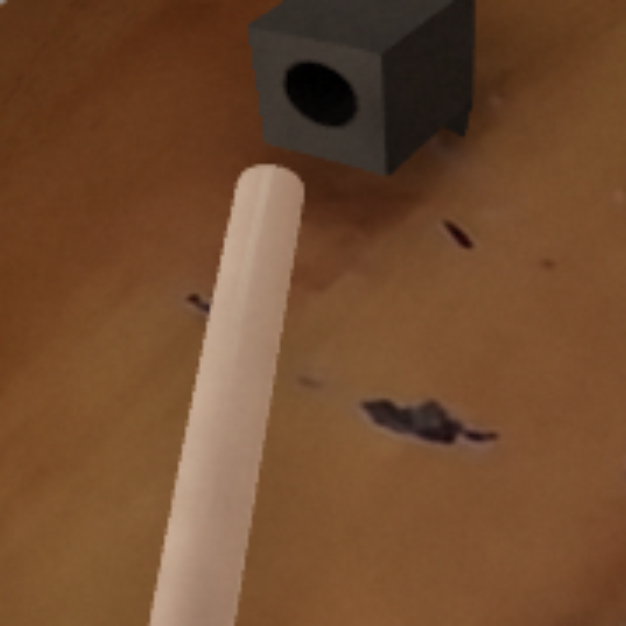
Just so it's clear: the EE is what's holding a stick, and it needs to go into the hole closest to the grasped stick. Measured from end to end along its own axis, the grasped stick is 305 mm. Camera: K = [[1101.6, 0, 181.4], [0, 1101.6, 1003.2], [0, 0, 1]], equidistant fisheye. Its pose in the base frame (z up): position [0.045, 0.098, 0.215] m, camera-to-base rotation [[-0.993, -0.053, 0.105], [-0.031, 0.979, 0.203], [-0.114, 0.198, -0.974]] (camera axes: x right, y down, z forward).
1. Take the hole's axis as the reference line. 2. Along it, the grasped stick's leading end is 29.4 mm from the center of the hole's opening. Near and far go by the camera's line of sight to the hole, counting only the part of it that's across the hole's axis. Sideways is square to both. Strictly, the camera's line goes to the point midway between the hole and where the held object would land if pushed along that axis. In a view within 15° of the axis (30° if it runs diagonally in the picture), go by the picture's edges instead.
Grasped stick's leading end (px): x=270, y=187
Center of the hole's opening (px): x=320, y=94
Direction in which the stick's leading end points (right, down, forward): [0.13, -0.99, 0.07]
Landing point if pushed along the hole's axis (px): x=359, y=110
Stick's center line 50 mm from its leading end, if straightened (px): x=83, y=367
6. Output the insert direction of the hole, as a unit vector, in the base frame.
[-0.51, -0.80, -0.32]
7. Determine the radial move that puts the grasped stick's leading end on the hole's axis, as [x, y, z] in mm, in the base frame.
[6.8, -4.1, -0.7]
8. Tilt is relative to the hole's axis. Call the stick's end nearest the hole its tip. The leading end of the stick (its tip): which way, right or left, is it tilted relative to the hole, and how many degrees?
Left, 24°
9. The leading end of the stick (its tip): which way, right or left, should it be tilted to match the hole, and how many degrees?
Right, 24°
